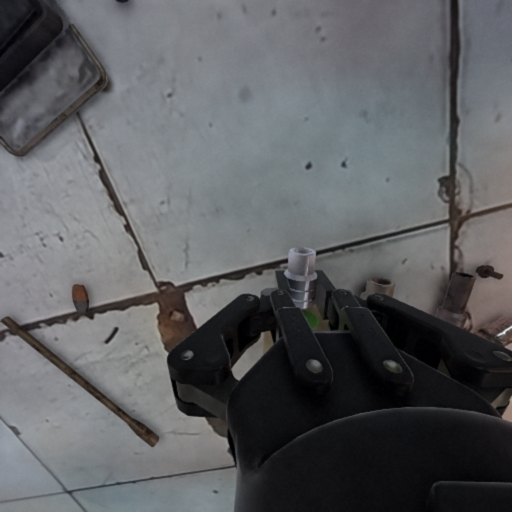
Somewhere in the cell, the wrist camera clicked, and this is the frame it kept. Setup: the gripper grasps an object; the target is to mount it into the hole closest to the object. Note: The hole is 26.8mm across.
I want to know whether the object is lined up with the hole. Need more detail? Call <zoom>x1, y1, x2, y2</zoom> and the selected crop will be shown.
<zoom>250, 230, 380, 360</zoom>
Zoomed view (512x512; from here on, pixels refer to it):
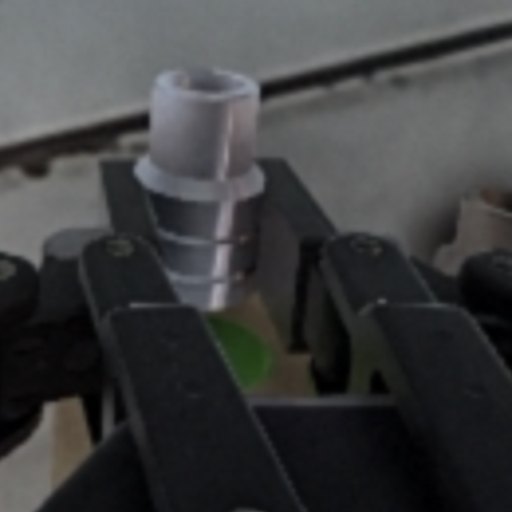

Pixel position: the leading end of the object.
(191, 278)

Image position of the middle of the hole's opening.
(205, 350)

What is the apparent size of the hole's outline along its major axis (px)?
128 px

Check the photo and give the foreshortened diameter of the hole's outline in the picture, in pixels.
71 px

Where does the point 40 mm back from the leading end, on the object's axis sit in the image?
(204, 92)

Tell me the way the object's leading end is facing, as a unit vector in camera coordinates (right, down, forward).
[0.00, 0.95, 0.31]

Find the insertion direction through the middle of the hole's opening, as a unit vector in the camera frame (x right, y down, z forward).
[0.00, 0.95, 0.30]

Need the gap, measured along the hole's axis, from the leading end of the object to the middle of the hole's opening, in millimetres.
19 mm

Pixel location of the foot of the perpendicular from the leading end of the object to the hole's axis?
(211, 270)

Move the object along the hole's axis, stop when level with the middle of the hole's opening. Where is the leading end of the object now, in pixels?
(185, 358)

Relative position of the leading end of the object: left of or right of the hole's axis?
Left

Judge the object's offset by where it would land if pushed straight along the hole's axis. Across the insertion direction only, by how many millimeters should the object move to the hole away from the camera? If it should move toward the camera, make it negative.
+4 mm

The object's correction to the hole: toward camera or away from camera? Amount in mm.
Away from camera, 4 mm.
